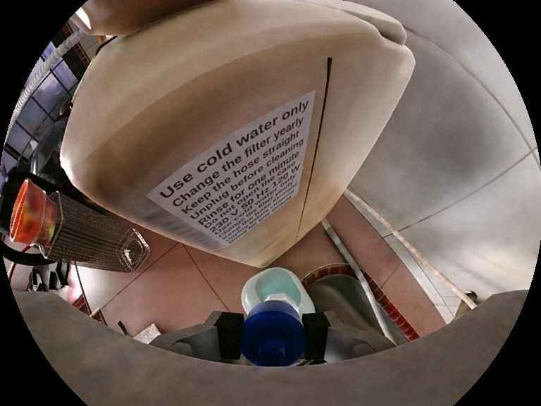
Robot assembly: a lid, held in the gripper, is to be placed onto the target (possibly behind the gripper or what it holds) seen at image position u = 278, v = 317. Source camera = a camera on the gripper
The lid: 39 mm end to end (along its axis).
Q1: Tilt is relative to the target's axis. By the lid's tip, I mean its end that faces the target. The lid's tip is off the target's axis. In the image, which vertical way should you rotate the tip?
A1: Down
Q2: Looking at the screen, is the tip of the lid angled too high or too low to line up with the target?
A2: Too high
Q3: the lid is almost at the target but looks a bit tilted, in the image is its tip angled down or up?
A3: its tip is angled up.
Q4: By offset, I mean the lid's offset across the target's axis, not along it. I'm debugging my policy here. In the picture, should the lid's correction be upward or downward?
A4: Upward
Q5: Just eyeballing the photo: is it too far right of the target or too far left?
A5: It's too far left.
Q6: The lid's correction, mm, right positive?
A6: 3 mm
